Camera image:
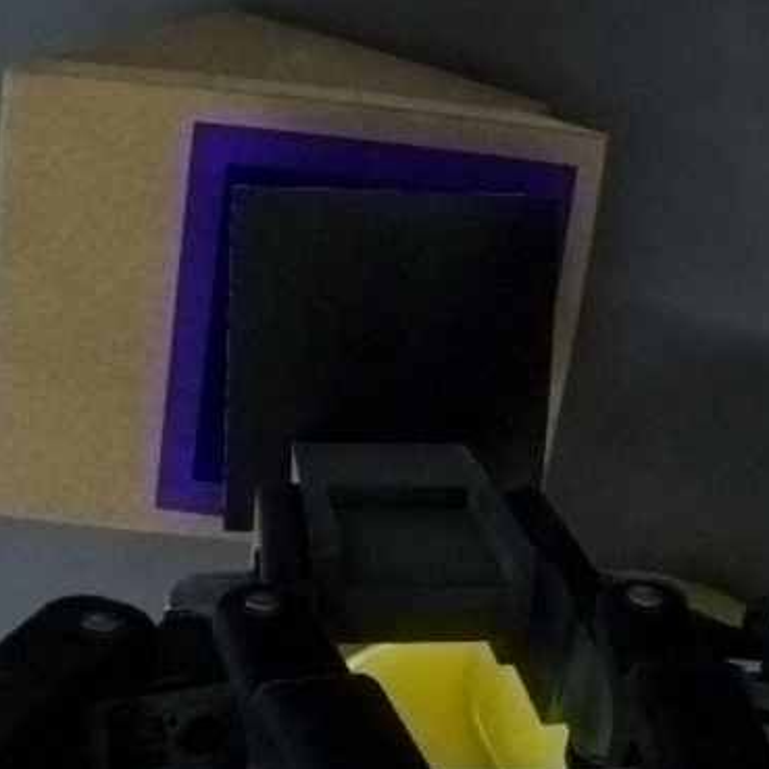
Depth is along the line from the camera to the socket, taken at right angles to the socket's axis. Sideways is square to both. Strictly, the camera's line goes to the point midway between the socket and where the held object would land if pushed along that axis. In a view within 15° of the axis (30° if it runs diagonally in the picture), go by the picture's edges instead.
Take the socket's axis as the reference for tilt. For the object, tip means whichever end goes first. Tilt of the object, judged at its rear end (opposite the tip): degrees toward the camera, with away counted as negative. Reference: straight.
4°

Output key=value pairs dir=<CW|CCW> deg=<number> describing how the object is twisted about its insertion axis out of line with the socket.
dir=CCW deg=5

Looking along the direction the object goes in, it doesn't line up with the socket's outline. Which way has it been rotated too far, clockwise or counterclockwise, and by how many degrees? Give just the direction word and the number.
counterclockwise 5

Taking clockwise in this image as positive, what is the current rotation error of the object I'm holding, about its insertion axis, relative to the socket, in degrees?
-5°

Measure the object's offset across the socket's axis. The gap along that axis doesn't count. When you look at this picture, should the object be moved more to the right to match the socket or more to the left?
left
